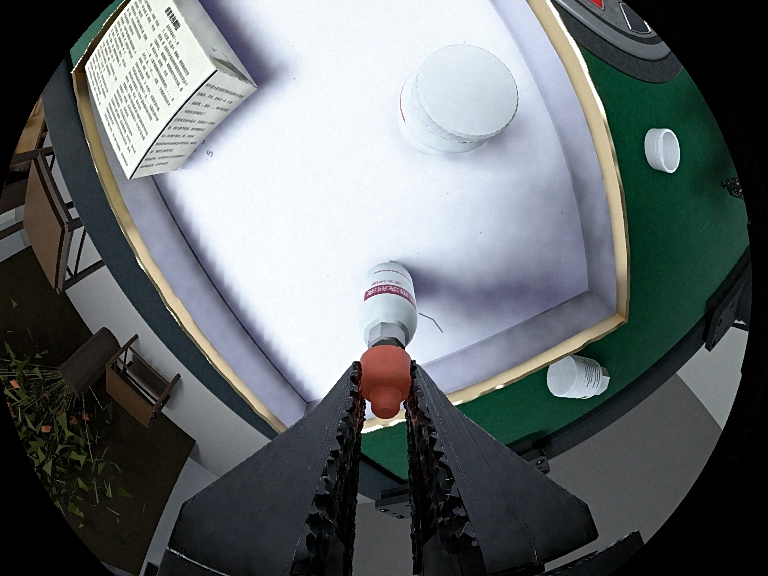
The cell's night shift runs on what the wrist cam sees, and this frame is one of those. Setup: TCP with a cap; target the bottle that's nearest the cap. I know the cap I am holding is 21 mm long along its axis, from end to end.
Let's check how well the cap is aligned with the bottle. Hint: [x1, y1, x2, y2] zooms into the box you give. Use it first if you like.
[330, 290, 470, 430]
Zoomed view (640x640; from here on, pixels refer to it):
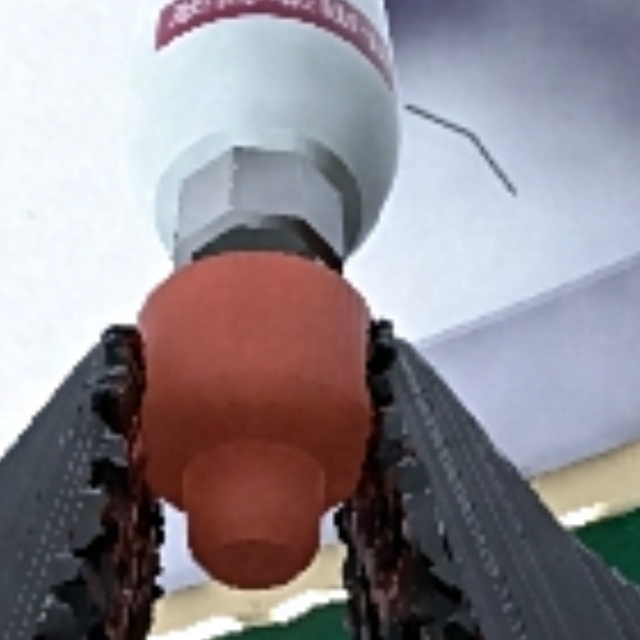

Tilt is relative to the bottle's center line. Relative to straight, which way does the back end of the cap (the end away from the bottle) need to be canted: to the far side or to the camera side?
Camera side

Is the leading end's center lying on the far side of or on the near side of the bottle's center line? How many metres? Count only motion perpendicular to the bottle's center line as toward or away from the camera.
Far side, 0.002 m

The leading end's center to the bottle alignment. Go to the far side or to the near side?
Near side

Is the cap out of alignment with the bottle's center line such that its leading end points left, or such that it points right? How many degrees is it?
Left, 0.1°
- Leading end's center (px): [255, 336]
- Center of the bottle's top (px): [256, 282]
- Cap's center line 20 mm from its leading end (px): [253, 552]
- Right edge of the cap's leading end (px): [377, 336]
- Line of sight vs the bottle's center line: 39.4°
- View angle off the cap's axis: 47.6°
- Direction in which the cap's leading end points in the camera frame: [0.01, -0.52, 0.85]
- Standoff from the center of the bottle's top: 0.004 m
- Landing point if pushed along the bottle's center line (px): [255, 301]
